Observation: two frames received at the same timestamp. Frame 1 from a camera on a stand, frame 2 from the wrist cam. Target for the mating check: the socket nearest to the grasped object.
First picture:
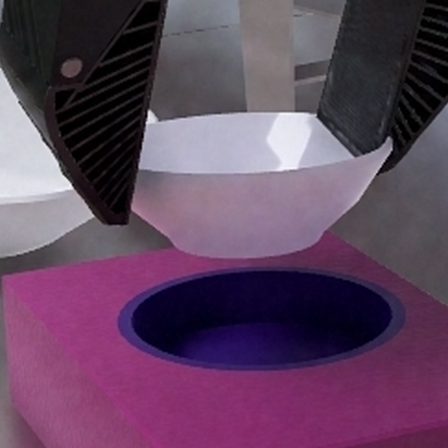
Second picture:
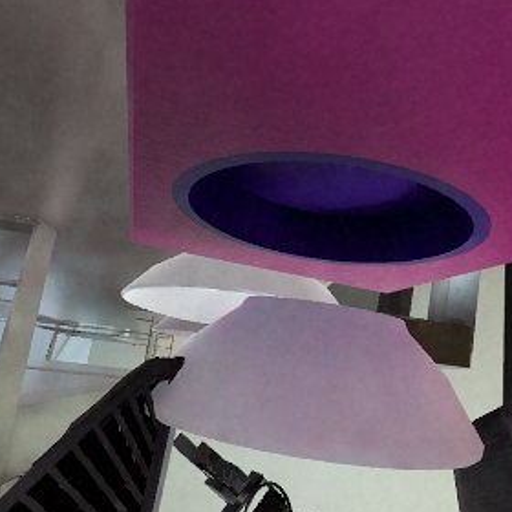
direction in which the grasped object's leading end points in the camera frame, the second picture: [0.15, -0.97, 0.21]
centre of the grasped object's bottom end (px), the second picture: (324, 311)
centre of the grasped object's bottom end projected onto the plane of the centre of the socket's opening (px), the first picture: (249, 313)
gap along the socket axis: 19.2 mm
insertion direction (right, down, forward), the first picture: [0.03, 0.96, 0.27]
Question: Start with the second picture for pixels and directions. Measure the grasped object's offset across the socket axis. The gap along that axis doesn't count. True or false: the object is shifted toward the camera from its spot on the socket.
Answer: False
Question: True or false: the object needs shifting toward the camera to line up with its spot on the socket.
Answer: True
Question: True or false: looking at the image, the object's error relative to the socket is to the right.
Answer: True
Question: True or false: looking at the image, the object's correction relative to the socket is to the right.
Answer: False
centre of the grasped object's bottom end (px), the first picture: (246, 238)
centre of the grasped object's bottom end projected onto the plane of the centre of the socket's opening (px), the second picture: (334, 230)
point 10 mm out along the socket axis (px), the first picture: (260, 275)
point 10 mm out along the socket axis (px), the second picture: (323, 268)
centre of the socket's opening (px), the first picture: (261, 314)
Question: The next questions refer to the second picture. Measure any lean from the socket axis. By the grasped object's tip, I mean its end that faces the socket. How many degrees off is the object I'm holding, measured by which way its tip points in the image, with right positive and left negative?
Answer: 2°
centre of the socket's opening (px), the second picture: (329, 225)
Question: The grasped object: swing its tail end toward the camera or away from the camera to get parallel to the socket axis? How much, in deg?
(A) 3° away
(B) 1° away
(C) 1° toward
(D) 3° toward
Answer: D
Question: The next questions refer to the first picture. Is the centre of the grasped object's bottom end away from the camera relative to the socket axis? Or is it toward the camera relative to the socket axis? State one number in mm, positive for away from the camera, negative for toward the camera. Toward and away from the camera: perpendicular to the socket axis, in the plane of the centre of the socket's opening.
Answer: 1.2
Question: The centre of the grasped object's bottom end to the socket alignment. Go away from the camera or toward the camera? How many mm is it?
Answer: toward, 1.2 mm
